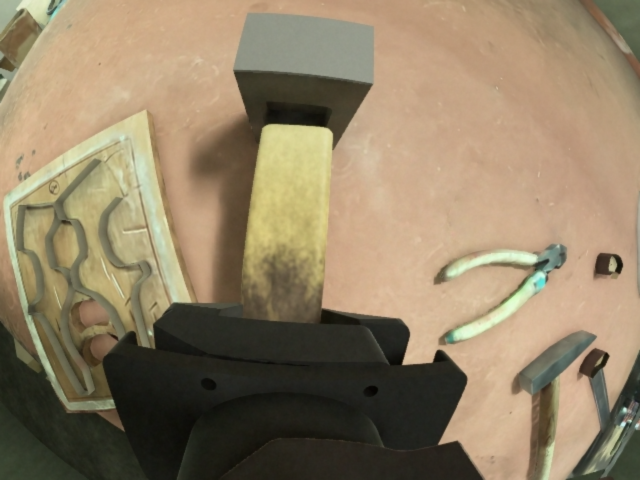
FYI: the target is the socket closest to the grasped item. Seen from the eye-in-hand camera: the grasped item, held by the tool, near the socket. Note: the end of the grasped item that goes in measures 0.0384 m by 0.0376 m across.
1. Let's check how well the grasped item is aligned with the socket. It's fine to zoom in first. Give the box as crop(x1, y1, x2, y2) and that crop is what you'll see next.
crop(180, 30, 500, 350)
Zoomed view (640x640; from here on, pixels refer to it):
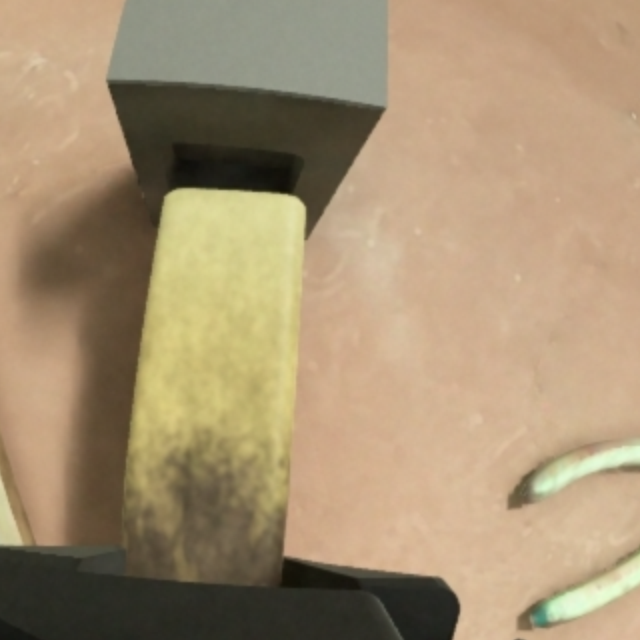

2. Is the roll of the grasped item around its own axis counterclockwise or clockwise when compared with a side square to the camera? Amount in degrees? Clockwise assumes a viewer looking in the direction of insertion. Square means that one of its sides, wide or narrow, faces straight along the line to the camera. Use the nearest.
7° counterclockwise

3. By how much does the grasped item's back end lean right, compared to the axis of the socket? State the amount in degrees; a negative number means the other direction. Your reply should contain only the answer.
-1

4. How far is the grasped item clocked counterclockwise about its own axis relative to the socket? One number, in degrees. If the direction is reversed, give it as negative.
7

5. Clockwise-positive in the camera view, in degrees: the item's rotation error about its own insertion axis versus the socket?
-7°

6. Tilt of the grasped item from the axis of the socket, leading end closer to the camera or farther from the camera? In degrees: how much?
1° farther

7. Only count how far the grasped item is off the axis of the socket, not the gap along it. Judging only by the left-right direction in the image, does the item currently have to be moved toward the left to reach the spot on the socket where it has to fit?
Yes

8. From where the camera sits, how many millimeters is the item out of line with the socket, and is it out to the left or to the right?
3.4 mm, to the right

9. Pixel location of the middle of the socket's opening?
(230, 175)

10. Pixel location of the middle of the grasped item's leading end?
(239, 213)

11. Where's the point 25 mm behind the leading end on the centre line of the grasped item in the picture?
(229, 298)

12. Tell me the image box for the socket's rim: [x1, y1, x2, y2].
[159, 141, 307, 204]

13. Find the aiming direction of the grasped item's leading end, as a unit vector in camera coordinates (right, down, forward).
[0.09, -1.00, 0.00]

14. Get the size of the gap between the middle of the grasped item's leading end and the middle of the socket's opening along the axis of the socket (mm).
11.6

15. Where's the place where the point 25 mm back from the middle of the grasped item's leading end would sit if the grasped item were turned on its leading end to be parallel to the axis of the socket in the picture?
(230, 298)

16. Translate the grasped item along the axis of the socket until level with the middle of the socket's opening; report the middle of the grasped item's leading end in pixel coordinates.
(242, 175)

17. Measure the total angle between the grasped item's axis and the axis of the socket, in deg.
1
